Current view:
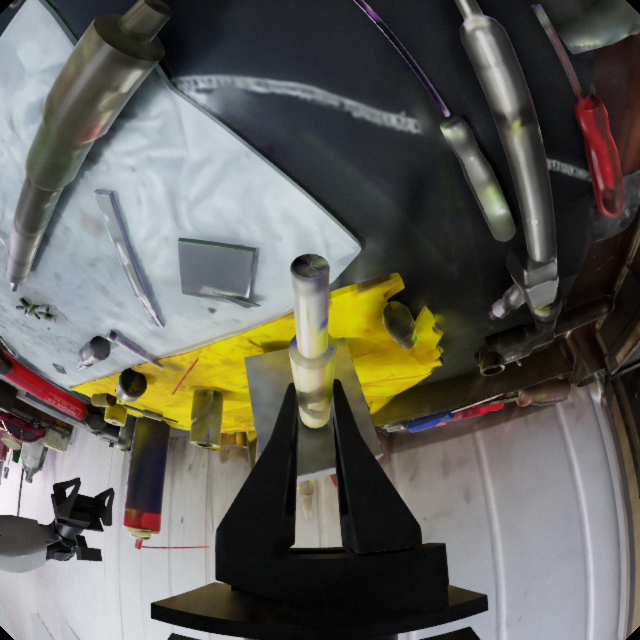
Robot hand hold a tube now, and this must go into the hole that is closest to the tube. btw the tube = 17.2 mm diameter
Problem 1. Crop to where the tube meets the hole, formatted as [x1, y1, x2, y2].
[250, 360, 350, 460]
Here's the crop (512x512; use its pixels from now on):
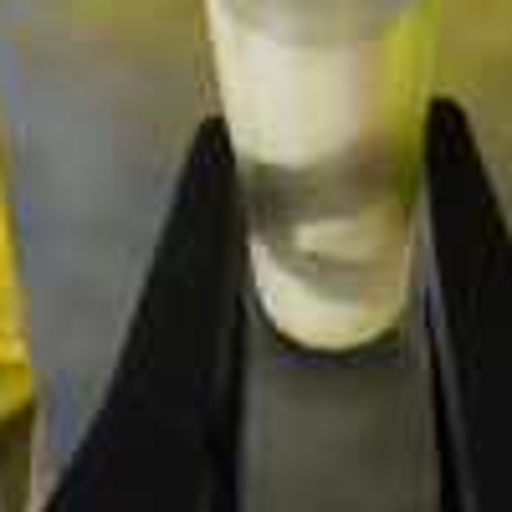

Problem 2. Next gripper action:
It's lined up and straight, so guide it straight in.

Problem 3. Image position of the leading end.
(333, 278)

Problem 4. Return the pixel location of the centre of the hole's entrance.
(335, 291)

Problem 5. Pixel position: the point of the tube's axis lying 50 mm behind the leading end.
(327, 97)

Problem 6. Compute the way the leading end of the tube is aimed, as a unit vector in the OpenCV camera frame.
[0.00, 0.58, 0.81]

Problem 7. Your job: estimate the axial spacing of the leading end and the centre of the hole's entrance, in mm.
6.3 mm

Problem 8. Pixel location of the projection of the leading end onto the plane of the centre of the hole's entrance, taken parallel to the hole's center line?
(333, 293)
